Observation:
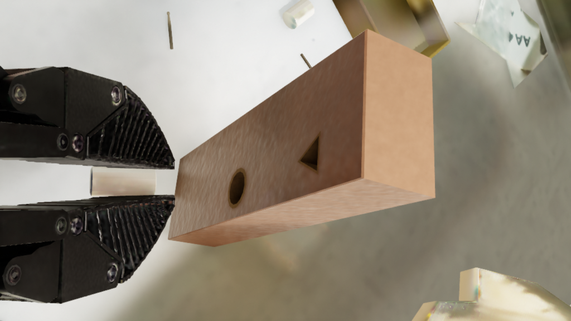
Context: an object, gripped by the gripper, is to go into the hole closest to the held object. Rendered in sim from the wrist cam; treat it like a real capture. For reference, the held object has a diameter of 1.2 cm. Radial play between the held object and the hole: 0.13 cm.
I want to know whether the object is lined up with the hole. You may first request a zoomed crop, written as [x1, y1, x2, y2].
[60, 40, 320, 300]
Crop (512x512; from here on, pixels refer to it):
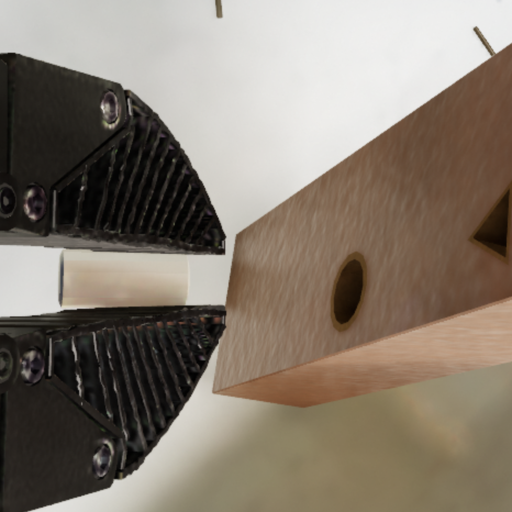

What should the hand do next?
Swing the object's rear end 12 degrees up in the image and 4 degrees closer to the camera, pivoting on its leading end. Move the object 4.9 mm up in the image and 11.8 mm closer to the camera. Then guide it straight in.
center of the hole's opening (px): [348, 291]
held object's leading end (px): [185, 279]
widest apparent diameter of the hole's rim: 66 px
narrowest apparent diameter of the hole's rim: 26 px
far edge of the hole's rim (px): [335, 289]
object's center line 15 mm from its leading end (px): [112, 279]
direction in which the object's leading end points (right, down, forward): [0.91, 0.03, 0.42]
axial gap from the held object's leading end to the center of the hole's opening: 32.3 mm
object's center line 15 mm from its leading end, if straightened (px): [114, 264]
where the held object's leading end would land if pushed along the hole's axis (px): [323, 308]
